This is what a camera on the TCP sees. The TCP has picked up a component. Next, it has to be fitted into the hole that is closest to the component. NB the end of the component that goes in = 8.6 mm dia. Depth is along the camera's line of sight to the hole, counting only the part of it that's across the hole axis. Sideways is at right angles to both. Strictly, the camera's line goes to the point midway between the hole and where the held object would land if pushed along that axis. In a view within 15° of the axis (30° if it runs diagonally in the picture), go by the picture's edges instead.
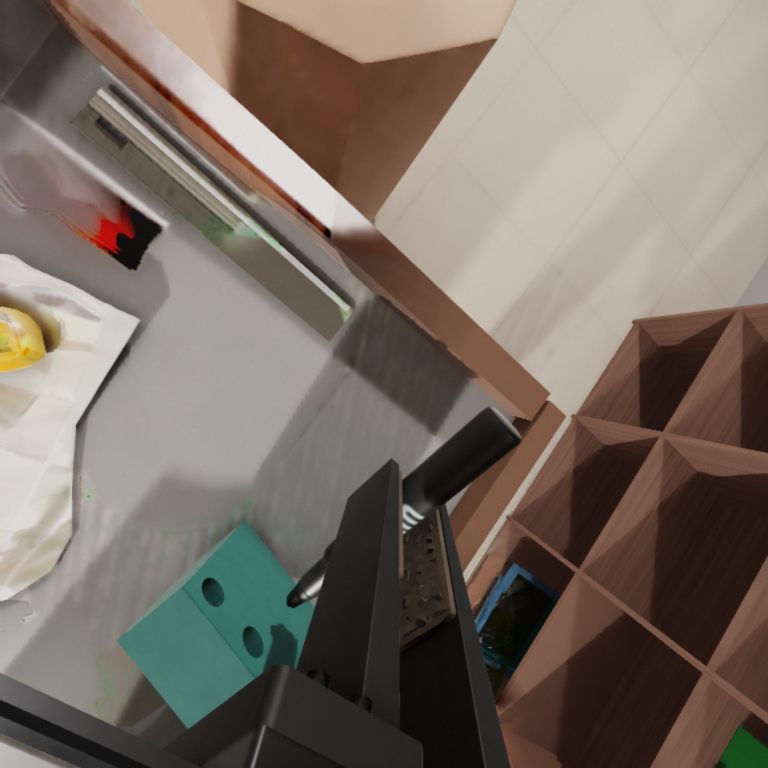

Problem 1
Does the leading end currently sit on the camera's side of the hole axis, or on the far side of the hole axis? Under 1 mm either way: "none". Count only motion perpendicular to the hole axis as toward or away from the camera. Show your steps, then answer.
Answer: Leading end at x=287, y=604, hole at x=253, y=641
Gap along the axis ≈ 15.1 mm
Pushed straight in, it lands at x=259, y=629
Its miss has a component of 11.2 px away from the camera
Scale that way ≈ 1.49 px/mm
Offset = 11.2 / 1.49 = 7.5 mm
Final answer: far side

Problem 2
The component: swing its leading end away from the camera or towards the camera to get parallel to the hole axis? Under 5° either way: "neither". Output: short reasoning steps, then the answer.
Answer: If it were straight, the component would be seen about 65° from end-on
It's seen about 40° from end-on
Its rear end leans 65 - 40 = 25° towards the camera, so its leading end points away from the camera
Final answer: towards

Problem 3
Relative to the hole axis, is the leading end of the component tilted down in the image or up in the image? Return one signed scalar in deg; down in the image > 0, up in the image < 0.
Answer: -1
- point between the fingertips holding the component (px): x=396, y=501
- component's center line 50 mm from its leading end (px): x=361, y=542
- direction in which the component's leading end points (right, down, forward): [-0.67, 0.69, 0.28]
